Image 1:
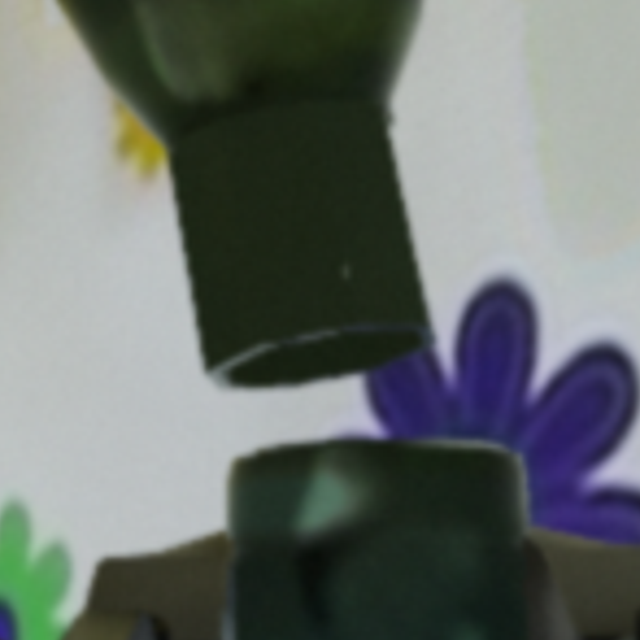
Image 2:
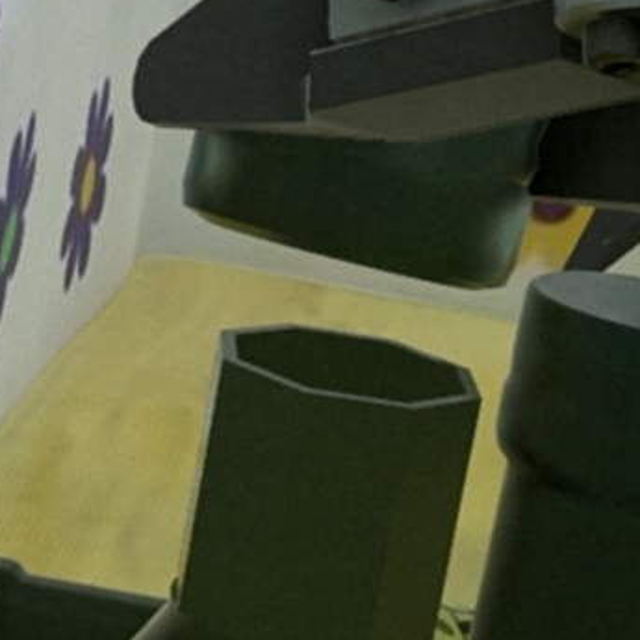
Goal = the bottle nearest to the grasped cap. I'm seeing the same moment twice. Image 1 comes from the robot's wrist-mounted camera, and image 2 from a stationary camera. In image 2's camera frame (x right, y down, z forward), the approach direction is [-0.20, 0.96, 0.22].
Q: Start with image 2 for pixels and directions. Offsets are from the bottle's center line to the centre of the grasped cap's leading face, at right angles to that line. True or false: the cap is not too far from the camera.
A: True
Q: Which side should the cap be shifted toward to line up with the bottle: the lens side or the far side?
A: the far side
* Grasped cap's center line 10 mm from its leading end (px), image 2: (368, 151)
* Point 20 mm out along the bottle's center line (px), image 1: (359, 542)
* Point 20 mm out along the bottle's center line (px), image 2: (387, 160)
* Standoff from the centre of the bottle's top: 10.8 mm
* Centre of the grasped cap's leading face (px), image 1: (375, 450)
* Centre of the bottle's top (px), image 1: (323, 358)
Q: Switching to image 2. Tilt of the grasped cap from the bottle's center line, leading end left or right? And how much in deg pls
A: Left, 3.8 degrees
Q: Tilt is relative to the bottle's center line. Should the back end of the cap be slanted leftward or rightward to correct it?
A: It should be slanted leftward.
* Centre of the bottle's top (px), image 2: (348, 363)
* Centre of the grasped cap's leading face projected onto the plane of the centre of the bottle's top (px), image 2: (321, 365)
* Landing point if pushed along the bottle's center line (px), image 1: (356, 352)
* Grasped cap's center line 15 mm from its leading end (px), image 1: (379, 595)
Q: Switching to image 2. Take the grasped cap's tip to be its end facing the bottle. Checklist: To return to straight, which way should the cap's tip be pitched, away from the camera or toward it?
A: The tip should be pitched 10.0° away from the camera.
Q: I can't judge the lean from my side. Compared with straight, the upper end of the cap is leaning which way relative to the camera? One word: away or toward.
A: away
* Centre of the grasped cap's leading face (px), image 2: (341, 255)
